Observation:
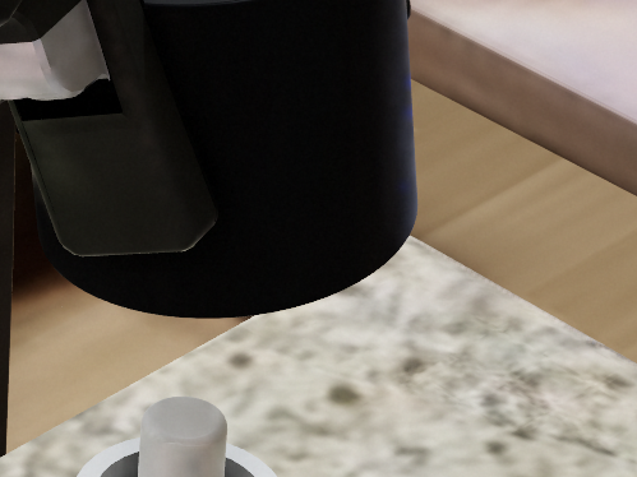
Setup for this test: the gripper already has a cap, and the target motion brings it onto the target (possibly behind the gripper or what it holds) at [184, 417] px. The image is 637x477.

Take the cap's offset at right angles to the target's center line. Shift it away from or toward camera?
Toward
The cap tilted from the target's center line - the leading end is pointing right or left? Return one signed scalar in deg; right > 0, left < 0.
7
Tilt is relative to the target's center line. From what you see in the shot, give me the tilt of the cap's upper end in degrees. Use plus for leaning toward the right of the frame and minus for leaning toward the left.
-7°
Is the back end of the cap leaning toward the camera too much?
No
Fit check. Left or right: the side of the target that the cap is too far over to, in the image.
Right
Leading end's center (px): x=227, y=215
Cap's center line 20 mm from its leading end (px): x=217, y=87
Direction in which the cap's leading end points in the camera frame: [0.09, 0.82, 0.57]
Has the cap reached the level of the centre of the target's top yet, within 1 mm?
No
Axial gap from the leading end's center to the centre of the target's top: 32 mm
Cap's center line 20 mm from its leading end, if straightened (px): x=235, y=90
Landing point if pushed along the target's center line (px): x=214, y=406
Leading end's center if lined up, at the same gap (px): x=196, y=225
